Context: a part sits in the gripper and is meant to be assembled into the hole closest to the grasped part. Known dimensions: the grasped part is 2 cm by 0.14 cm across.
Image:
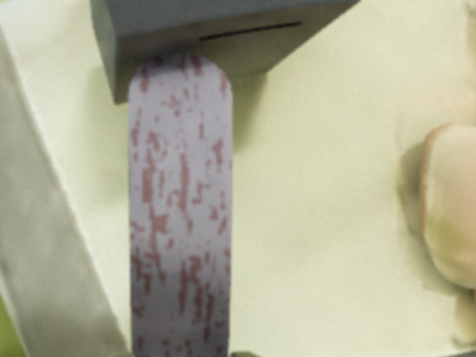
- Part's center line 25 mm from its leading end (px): [181, 180]
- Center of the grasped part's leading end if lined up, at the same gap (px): [253, 35]

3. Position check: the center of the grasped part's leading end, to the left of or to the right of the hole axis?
Left

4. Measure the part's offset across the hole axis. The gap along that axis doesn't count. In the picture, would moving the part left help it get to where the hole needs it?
No
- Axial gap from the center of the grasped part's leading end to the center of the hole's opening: 1.2 mm
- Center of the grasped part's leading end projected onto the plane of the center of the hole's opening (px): [179, 48]
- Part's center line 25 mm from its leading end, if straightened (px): [214, 176]

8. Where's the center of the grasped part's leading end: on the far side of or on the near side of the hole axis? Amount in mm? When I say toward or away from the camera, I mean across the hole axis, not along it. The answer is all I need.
0.1 mm to the far side

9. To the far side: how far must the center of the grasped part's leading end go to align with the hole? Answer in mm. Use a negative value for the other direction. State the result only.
-0.1
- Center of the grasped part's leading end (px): [180, 53]

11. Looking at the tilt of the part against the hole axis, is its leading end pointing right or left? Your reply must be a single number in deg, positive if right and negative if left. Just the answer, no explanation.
14
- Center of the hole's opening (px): [252, 30]
